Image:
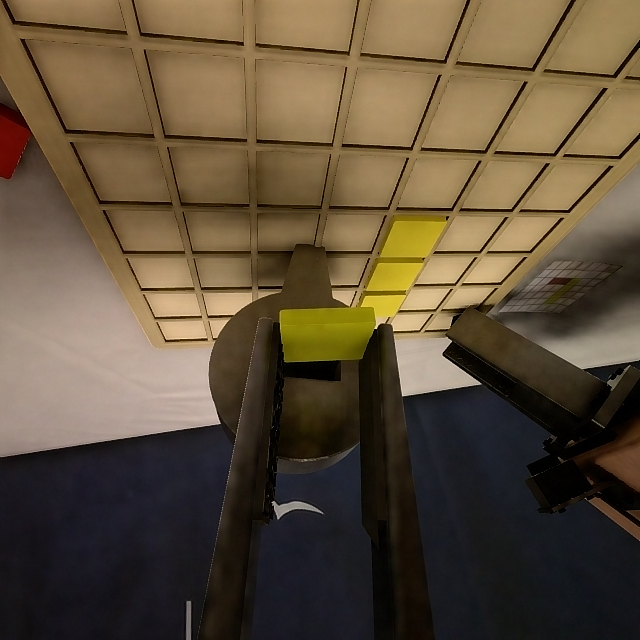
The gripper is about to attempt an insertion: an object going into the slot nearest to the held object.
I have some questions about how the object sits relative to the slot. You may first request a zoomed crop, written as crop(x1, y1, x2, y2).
crop(240, 300, 420, 480)
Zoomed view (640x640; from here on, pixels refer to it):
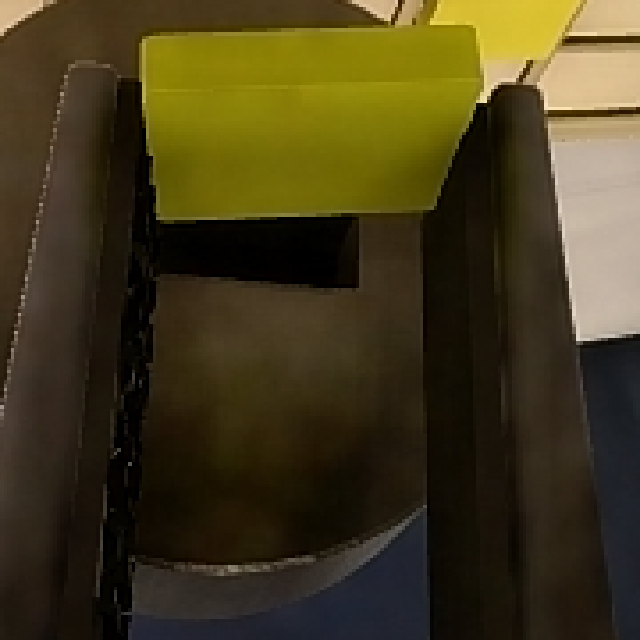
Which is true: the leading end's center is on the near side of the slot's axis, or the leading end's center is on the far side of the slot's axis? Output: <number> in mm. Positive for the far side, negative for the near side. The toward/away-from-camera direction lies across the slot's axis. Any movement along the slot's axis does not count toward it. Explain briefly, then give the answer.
Leading end at [295, 191], slot at [222, 233]
Gap along the axis ≈ 28.7 mm
Pushed straight in, it lands at [256, 304]
Its miss has a component of 58.1 px to the near side
Scale that way ≈ 8.61 px/mm
Offset = 58.1 / 8.61 = 6.7 mm
So: -6.7
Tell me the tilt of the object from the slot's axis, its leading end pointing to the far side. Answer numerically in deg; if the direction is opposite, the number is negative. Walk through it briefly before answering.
If it were straight, the object would be seen about 26° from end-on
It's seen about 23° from end-on
Its back end leans 26 - 23 = 3° to the near side, so its leading end points to the far side
So: +3
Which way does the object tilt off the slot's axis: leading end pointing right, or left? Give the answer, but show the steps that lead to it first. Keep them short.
Leading end at [295, 191]
20 mm back along its center line: [309, 88]
If it were straight, that would be at [333, 81]
The difference has a component of 21.4 px left
At about 13.11 px/mm, that's 21.4 / 13.11 = 1.6 mm
Its back end leans asin(1.6 / 20) = 5° that way, so its leading end points right
So: right
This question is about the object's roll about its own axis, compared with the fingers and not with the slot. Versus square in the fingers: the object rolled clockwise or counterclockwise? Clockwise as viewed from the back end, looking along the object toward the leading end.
counterclockwise
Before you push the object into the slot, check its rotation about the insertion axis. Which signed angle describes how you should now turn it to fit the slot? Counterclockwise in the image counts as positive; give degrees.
-6°
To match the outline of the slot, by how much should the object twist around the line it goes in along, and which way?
Clockwise, 6°.
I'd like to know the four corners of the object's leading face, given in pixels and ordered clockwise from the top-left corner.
[153, 172], [431, 160], [437, 211], [154, 224]
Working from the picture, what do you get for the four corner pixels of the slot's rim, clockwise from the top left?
[88, 177], [359, 203], [358, 290], [77, 265]
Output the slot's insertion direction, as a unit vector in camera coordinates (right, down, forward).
[-0.14, 0.50, 0.86]
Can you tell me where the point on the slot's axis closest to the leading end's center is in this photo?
[253, 110]
